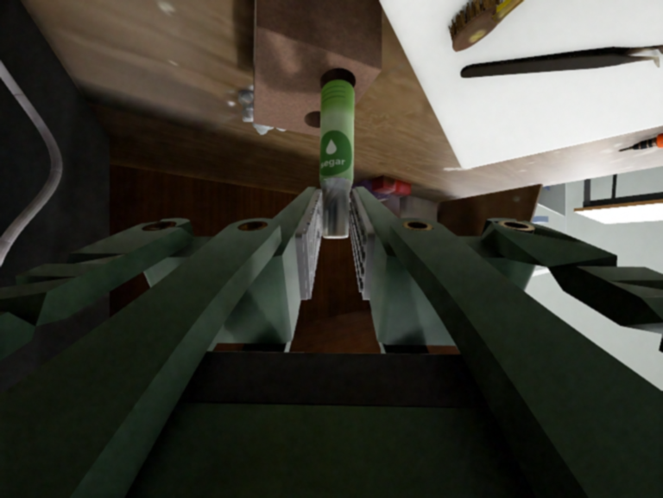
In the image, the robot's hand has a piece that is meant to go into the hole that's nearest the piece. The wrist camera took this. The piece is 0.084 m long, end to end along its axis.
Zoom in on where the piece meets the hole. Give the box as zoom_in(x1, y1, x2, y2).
zoom_in(250, 30, 440, 220)
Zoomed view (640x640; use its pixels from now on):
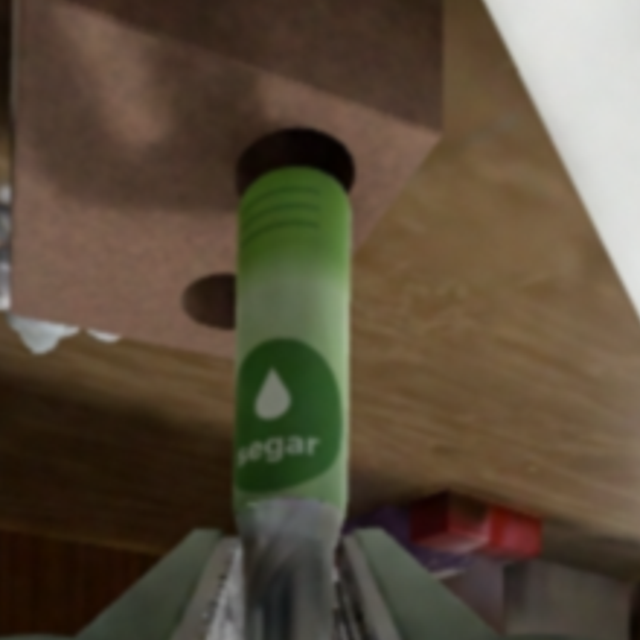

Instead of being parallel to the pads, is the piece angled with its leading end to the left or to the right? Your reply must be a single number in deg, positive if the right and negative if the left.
0

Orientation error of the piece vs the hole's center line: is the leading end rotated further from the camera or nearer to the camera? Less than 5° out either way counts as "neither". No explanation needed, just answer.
neither

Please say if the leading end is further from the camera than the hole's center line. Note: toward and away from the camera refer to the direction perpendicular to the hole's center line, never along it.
No
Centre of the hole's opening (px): (293, 178)
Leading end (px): (293, 206)
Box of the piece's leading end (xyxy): [238, 161, 349, 245]
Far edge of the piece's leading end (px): (293, 246)
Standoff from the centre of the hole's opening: 0.0071 m
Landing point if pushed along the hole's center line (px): (293, 165)
